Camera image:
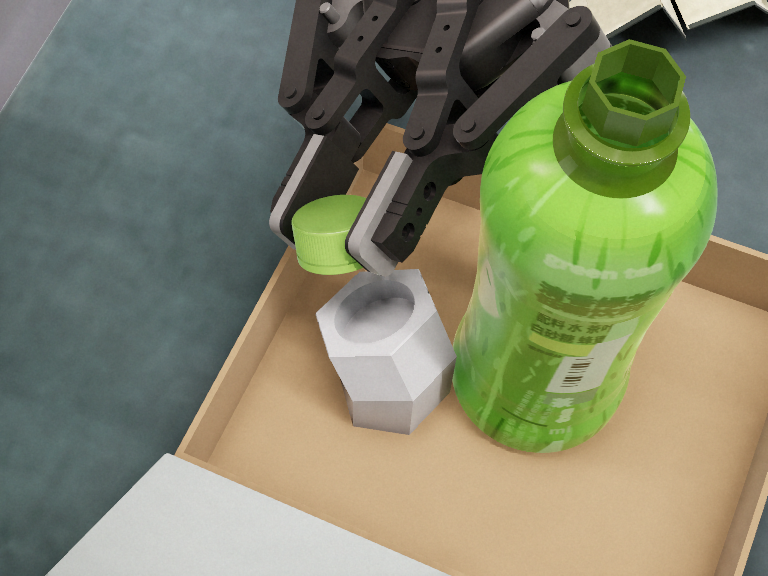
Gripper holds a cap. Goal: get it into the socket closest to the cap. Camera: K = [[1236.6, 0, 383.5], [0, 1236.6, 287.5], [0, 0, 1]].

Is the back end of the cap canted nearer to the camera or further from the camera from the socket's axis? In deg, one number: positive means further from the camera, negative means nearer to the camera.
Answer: 10

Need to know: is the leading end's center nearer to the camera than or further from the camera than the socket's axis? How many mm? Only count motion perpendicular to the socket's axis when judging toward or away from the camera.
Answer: 1.0 mm nearer

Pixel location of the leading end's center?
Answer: (340, 253)

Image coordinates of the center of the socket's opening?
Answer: (374, 311)

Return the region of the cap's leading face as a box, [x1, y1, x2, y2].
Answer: [298, 232, 383, 275]

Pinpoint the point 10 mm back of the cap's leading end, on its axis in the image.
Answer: (336, 227)

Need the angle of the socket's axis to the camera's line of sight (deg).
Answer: 48

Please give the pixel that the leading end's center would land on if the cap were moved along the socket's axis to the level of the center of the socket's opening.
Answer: (370, 314)

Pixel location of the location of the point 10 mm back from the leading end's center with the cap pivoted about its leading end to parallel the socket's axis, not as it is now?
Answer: (330, 232)
